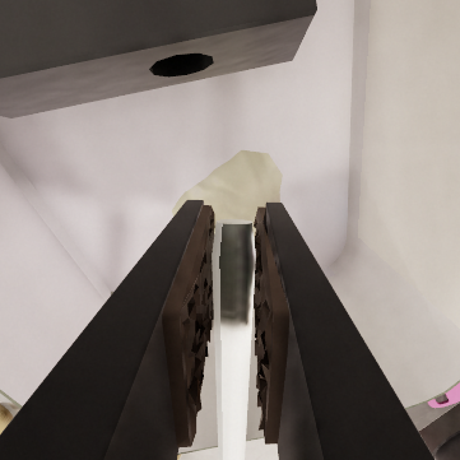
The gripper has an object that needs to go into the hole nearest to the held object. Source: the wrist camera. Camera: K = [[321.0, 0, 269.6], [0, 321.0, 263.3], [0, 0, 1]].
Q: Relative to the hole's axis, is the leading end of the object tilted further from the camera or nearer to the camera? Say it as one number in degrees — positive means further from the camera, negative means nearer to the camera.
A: 0
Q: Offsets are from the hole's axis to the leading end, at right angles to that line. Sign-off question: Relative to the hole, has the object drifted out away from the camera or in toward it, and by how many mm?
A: Out away from the camera, 1.7 mm
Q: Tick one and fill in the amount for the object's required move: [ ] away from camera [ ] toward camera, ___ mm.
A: Toward camera, 1.7 mm
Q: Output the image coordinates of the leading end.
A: (234, 221)
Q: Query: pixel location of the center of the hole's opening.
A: (182, 66)
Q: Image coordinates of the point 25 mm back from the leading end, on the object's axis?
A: (232, 326)
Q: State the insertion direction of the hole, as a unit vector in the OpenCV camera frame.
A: [-0.20, -0.93, -0.29]
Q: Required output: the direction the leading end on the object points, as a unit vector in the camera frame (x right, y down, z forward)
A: [0.04, -0.96, -0.26]
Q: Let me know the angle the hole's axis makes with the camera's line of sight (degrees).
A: 74
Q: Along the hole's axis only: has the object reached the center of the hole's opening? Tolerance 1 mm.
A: no
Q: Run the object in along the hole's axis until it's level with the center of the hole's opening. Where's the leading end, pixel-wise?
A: (197, 66)
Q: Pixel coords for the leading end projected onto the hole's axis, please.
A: (222, 225)
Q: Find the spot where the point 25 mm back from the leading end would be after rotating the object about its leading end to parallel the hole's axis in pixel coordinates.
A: (258, 323)
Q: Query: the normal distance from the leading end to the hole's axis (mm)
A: 3.1
